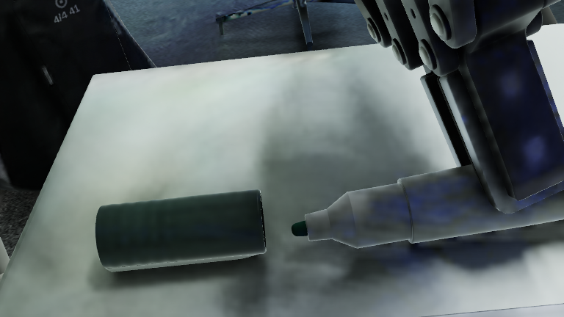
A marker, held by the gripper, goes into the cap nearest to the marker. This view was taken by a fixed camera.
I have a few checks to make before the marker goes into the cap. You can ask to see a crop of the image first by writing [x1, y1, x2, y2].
[240, 137, 420, 317]
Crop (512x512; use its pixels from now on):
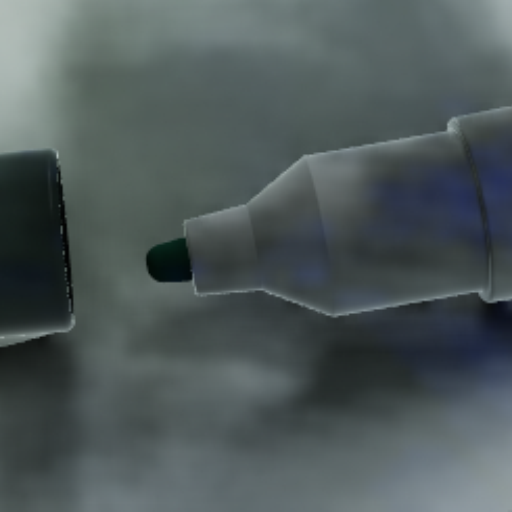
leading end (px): (146, 265)
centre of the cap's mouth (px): (65, 238)
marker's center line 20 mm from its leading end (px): (360, 228)
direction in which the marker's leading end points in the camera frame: [-0.99, 0.17, 0.01]
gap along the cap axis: 7 mm
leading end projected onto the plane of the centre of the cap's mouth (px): (68, 273)
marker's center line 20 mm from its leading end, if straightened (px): (361, 244)
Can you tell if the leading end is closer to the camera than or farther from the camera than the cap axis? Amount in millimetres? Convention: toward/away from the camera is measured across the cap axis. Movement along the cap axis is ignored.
Unclear from this view: probably between 18 mm closer and 6 mm farther. A closer look or another angle would help.
